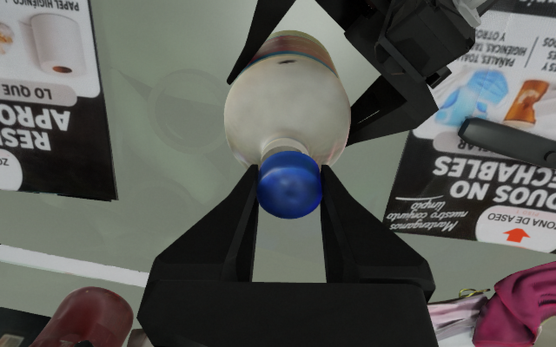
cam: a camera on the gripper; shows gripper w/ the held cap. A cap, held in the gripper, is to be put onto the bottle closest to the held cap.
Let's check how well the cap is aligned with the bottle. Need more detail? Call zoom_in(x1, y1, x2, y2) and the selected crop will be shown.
zoom_in(230, 120, 340, 230)
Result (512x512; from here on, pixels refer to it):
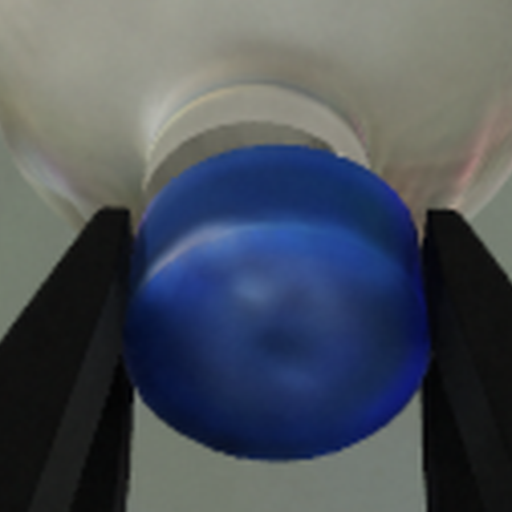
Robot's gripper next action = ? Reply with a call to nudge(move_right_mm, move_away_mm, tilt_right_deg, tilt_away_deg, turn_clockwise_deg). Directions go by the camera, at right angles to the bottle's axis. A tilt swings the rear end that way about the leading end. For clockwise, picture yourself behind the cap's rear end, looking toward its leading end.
nudge(-2.2, 0.2, 0, -9, 0)
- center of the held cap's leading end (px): (276, 261)
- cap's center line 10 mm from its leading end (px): (276, 328)
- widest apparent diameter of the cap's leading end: 288 px
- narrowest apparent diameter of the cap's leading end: 222 px
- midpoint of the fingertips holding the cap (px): (277, 256)
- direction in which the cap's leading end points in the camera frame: [0.03, -0.62, 0.78]
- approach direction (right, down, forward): [0.04, -0.49, 0.87]
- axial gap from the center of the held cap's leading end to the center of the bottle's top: 7 mm
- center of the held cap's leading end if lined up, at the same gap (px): (254, 262)
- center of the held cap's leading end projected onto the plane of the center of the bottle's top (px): (277, 227)
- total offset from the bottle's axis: 2 mm
